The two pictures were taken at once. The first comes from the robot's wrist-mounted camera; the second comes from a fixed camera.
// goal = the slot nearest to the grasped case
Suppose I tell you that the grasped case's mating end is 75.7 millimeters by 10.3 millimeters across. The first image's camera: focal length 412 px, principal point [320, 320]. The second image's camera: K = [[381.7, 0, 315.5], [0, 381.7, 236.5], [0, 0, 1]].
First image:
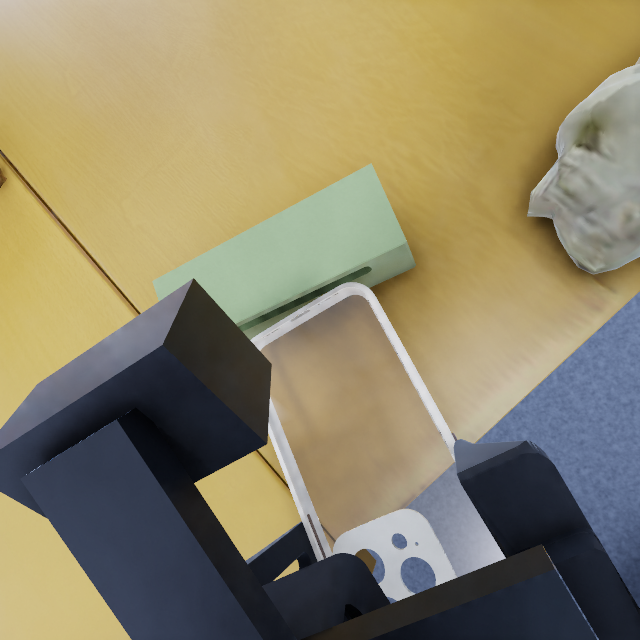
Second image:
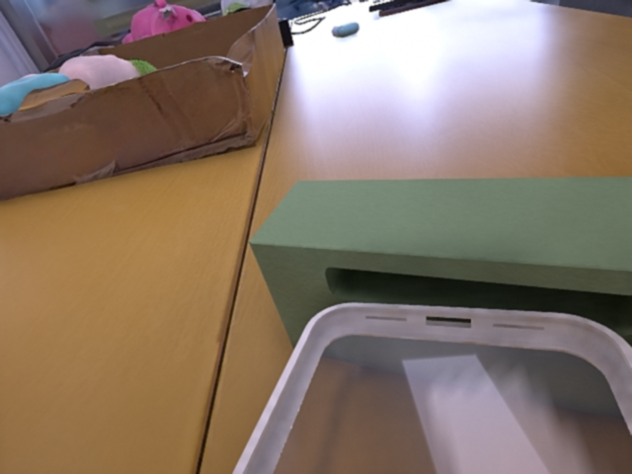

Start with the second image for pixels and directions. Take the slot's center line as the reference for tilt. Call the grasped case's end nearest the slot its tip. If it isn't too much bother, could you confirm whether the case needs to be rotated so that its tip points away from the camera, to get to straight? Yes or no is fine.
No
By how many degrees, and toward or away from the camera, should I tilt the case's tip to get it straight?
11 degrees, toward the camera.
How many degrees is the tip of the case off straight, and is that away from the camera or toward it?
11°, away from the camera
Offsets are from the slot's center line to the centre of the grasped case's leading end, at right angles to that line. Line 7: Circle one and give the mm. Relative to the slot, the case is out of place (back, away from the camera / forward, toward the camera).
Back, away from the camera, 4 mm
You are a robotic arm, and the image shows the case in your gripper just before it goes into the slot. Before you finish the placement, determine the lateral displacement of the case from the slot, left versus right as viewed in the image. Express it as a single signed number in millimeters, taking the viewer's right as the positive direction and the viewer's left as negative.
-2 mm
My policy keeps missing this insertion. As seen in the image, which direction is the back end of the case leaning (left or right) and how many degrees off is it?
Right, 5 degrees
